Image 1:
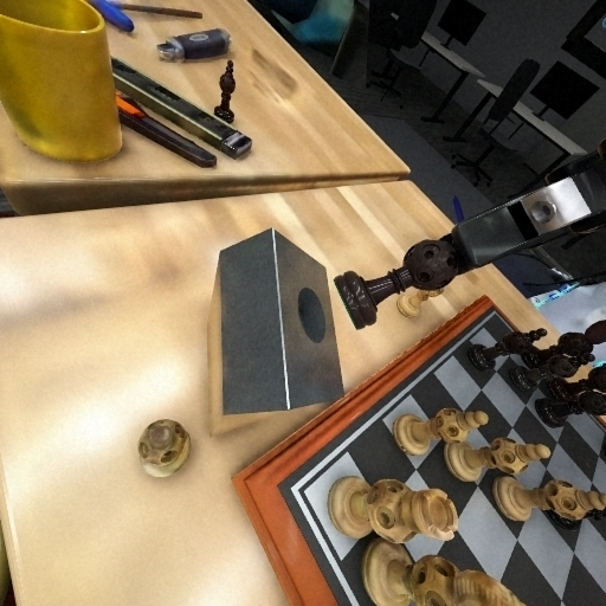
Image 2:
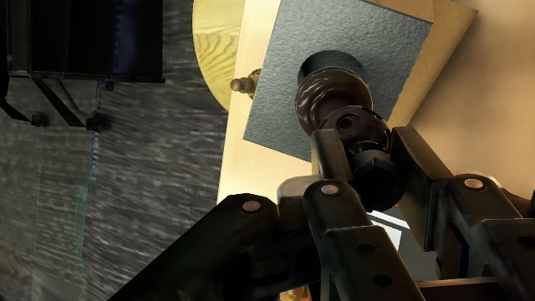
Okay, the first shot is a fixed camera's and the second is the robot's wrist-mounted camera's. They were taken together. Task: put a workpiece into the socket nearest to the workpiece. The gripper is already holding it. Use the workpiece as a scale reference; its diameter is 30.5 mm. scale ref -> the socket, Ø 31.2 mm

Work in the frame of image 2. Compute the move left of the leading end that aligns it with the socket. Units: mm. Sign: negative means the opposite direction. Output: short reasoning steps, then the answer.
Leading end at (330, 101), socket at (332, 82)
Gap along the axis ≈ 18.6 mm
Pushed straight in, it lands at (336, 80)
Its miss has a component of 3.1 px right
Scale that way ≈ 2.29 px/mm
Offset = 3.1 / 2.29 = 1.4 mm
Answer: 1.4
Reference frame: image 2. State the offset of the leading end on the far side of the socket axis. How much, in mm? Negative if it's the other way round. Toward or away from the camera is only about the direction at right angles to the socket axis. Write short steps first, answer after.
Image 2: leading end at (330, 101), socket at (332, 82)
Image 1: leading end at (344, 304), socket at (312, 314)
Let g be the gap along the axis, d the offset away from image 2's camera, and s the offset to the right in image 2
s ≈ 1.3 mm
In image 2 it looks 7.3 mm out along the axis: 0.46 g + 0.89 d - 0.01 s = 7.3
In image 1 it looks 17.5 mm out along the axis: 0.9 g - 0.08 d + 0.42 s = 17.5
Solving: g = 18.7 mm, d = -1.5 mm
Answer: -1.5
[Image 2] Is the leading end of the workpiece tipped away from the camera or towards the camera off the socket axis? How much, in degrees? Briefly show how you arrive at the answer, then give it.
Leading end at (330, 101)
50 mm back along its center line: (355, 149)
If it were straight, that would be at (311, 172)
The difference has a component of 28.6 px towards the camera
At about 2.47 px/mm, that's 28.6 / 2.47 = 11.6 mm
Its tail end leans asin(11.6 / 50) = 13° that way, so its leading end points away from the camera
Answer: 13° away
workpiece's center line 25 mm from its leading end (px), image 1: (390, 283)
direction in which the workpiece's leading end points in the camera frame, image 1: [-0.89, 0.42, 0.17]
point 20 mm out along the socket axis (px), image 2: (326, 104)
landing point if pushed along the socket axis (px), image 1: (313, 312)
